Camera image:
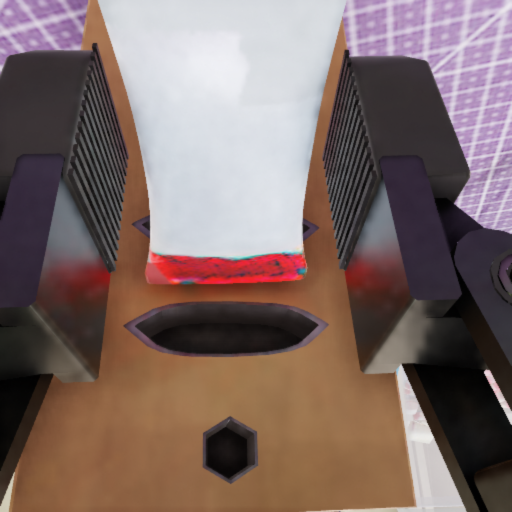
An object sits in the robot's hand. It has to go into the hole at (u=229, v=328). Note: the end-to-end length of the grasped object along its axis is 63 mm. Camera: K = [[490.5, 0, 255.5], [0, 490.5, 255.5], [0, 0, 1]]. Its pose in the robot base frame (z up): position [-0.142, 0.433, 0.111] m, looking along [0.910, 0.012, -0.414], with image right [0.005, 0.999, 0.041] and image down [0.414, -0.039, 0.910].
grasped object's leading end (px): (226, 281)
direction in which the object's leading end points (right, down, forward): [-0.04, 0.58, 0.81]
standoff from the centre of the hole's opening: 1 mm
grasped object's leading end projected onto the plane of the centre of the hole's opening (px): (226, 283)
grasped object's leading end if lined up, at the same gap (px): (229, 326)

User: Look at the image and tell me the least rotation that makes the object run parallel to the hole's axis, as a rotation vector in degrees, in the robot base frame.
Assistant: [1, 11, -4]

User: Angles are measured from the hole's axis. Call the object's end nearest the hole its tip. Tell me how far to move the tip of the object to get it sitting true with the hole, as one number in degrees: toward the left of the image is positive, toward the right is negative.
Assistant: 6.3°

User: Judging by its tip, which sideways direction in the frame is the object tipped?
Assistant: Right

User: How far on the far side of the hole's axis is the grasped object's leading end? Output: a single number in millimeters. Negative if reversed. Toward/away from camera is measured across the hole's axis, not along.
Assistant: 8

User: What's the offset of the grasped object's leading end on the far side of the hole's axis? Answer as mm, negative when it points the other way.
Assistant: 8

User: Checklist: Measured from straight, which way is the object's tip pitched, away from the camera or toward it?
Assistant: The tip is pitched 9.9° toward the camera.

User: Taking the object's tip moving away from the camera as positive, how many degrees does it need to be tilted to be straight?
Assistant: 9.9°

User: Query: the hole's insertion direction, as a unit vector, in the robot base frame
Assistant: [0.99, -0.12, 0.00]

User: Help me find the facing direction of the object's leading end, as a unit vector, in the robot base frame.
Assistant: [0.98, -0.05, 0.19]

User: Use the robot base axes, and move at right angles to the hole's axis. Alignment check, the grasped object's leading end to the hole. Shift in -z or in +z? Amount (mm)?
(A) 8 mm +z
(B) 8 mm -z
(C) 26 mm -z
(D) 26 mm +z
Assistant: A
